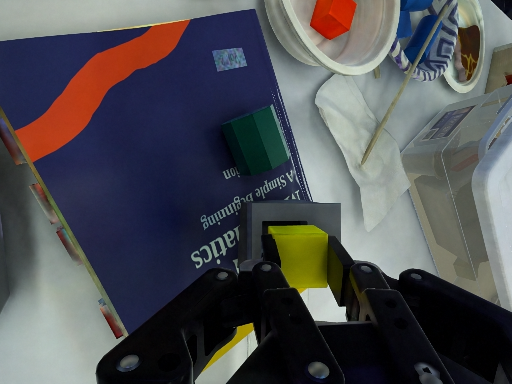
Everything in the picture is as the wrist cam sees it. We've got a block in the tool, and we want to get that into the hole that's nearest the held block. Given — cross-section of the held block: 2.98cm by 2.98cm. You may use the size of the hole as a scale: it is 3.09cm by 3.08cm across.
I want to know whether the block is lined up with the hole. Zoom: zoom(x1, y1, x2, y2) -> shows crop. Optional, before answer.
zoom(230, 200, 330, 300)
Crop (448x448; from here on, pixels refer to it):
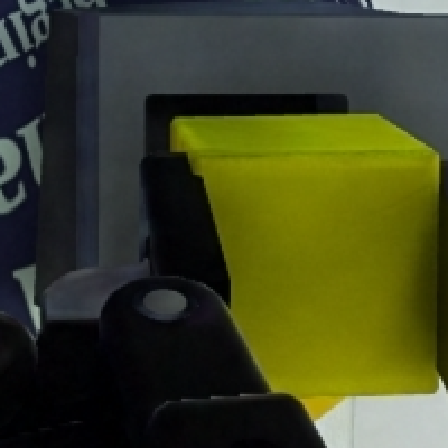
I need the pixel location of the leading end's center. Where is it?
(275, 219)
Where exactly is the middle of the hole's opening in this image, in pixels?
(247, 198)
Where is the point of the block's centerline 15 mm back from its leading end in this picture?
(295, 246)
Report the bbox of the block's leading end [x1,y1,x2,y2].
[169, 112, 379, 326]
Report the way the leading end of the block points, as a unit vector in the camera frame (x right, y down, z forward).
[-0.05, -0.04, 1.00]
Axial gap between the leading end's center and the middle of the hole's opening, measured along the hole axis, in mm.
Hard to tell when looking along the axis: roughly 0 to 22 mm. A side view would help.
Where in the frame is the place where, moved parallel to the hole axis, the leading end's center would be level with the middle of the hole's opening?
(261, 210)
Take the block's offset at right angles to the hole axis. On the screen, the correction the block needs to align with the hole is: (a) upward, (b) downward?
(a) upward
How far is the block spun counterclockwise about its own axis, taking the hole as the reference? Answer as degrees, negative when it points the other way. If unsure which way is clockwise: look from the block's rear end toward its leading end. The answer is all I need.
1
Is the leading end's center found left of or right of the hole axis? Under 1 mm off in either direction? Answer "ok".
right
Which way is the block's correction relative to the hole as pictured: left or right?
Left
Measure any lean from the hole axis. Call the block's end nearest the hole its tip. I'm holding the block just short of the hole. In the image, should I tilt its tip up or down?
Down
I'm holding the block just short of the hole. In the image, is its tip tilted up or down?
Up
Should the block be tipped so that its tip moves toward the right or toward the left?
Its tip should move toward the left.
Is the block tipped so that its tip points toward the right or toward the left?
Its tip points toward the right.
